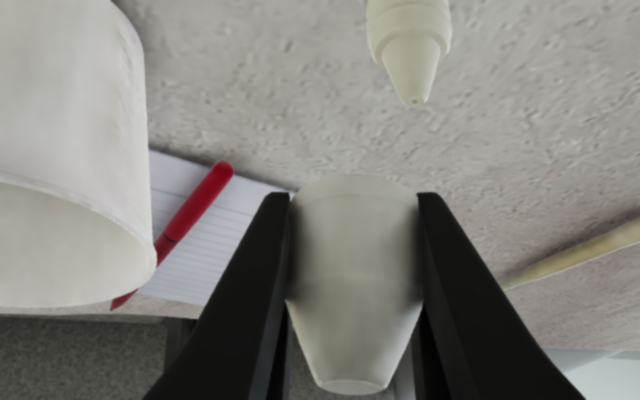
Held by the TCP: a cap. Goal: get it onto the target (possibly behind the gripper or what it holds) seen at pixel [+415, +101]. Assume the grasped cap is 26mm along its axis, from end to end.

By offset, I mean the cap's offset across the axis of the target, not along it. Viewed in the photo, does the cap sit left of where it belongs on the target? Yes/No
Yes
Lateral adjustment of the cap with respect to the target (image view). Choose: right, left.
Right
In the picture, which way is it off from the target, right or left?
left
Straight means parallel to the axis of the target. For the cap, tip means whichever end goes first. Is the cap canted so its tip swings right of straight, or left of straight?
Right
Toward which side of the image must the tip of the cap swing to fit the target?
Left
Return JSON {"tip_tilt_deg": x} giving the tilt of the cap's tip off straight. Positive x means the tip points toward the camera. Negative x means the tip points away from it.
{"tip_tilt_deg": -3.6}
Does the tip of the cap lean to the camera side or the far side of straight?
It leans to the far side, by 3.6°.
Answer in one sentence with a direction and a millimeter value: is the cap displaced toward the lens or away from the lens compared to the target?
It is displaced 3.6 mm away from the lens.
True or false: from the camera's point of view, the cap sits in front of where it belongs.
False
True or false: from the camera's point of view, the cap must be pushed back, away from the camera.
False
